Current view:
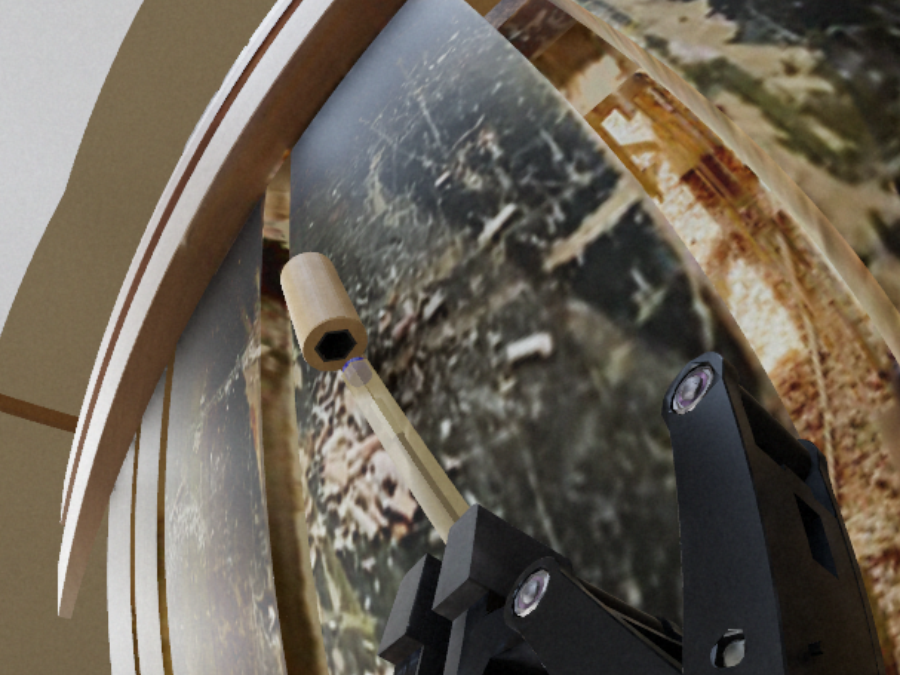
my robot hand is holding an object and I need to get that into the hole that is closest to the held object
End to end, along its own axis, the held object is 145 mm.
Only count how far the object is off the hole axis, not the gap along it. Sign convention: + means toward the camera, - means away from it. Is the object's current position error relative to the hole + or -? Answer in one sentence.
The error is +.

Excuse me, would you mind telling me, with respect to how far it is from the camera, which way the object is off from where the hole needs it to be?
Too near the camera

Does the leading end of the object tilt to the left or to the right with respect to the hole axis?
left

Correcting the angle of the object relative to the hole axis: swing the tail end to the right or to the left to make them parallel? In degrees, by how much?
left, 6°

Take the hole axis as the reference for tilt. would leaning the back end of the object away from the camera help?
no

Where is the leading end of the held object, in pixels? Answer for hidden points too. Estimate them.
(353, 366)

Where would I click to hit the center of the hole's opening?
(335, 346)

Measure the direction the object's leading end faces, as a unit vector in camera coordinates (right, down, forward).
[-0.50, -0.57, 0.66]

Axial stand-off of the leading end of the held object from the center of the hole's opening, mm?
15.5 mm

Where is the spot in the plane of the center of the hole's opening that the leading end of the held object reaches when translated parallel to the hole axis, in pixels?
(336, 325)

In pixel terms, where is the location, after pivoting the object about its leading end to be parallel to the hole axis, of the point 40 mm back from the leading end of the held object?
(424, 516)
